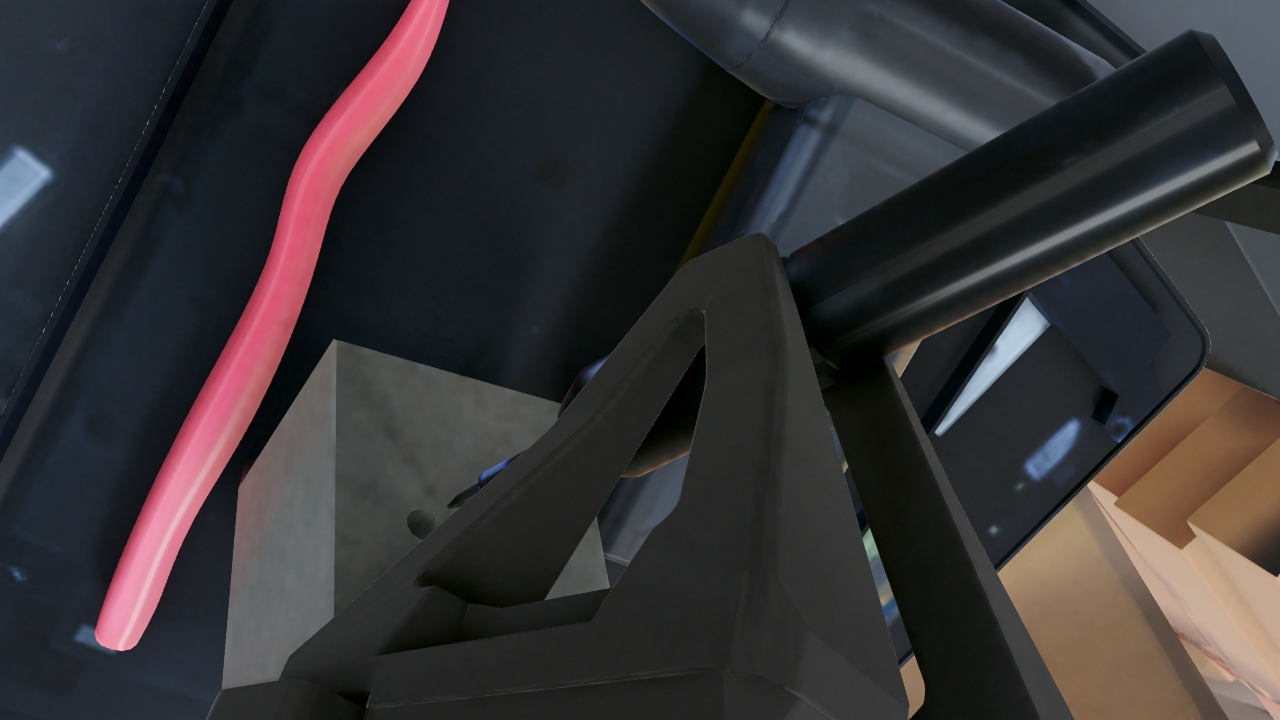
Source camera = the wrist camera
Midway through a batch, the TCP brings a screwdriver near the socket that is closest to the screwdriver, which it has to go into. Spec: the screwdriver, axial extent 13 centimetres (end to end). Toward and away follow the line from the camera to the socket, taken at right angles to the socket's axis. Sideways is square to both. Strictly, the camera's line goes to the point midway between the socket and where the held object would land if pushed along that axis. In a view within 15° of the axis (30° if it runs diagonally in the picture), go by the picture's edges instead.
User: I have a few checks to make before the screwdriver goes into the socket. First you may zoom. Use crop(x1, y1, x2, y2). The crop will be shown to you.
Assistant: crop(370, 450, 510, 590)
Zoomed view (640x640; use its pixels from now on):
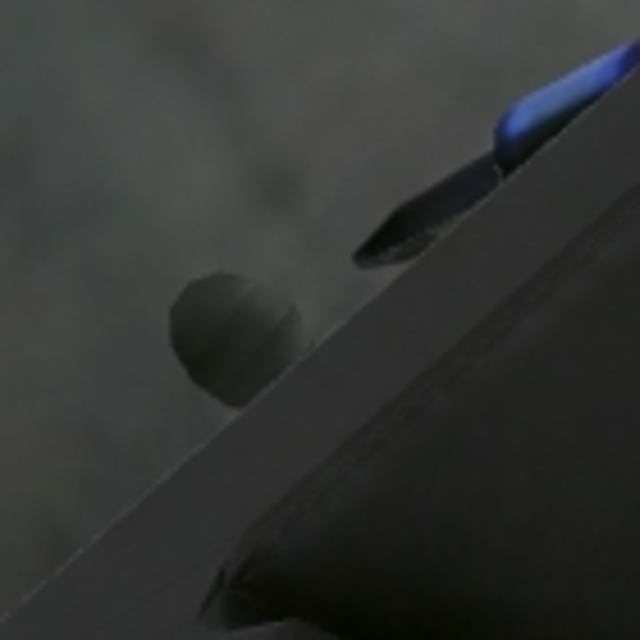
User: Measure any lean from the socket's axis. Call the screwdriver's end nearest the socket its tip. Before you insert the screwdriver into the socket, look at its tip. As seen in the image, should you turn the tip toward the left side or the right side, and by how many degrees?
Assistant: The right side, 16 degrees
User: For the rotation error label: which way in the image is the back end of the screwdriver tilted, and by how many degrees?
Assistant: Right, 16°
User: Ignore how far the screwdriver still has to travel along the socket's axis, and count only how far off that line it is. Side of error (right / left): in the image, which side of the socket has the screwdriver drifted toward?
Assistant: Right
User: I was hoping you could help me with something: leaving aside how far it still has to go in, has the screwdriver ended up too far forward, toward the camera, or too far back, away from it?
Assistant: back
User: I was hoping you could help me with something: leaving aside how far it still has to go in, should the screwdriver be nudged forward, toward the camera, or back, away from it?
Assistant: forward
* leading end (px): [361, 260]
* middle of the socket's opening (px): [244, 342]
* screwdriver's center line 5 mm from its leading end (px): [451, 213]
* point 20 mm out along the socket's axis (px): [504, 36]
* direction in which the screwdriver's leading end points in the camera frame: [-0.76, 0.42, 0.49]
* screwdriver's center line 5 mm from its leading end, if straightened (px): [423, 187]
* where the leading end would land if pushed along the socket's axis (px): [342, 281]
